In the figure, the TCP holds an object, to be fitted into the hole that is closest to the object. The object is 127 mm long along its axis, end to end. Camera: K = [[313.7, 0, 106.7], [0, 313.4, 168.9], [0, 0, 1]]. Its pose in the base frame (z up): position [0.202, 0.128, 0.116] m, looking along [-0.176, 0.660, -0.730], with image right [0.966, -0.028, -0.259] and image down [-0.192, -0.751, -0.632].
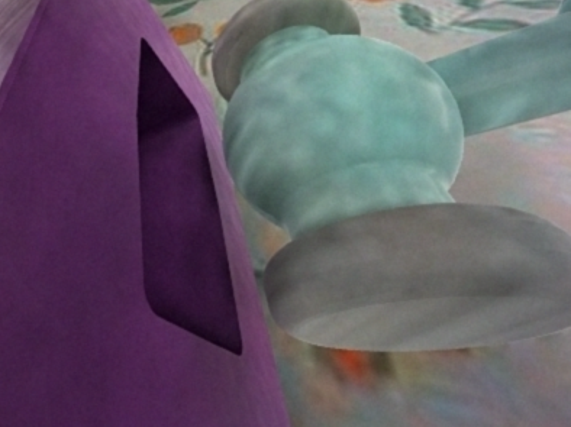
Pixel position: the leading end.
(227, 167)
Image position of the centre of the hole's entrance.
(183, 166)
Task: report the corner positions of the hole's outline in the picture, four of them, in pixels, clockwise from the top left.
(137, 28), (201, 116), (248, 360), (136, 306)
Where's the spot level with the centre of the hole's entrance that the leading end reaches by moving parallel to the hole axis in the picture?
(195, 179)
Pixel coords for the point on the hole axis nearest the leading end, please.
(217, 153)
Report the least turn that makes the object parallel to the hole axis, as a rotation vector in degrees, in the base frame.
[-1, -5, 0]
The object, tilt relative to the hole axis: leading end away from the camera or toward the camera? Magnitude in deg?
toward, 4 degrees
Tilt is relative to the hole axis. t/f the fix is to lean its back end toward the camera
true
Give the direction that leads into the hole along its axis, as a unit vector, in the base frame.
[-0.91, 0.09, -0.40]
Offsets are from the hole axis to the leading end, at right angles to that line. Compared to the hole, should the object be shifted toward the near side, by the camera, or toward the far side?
Toward the near side, 4.4 mm.
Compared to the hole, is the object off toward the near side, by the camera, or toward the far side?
Toward the far side, 4.4 mm.
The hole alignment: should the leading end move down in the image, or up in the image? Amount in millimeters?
up, 3.7 mm
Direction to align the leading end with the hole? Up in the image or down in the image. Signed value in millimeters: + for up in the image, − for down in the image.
+3.7
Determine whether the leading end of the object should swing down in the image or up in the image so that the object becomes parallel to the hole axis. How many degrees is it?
down, 4 degrees
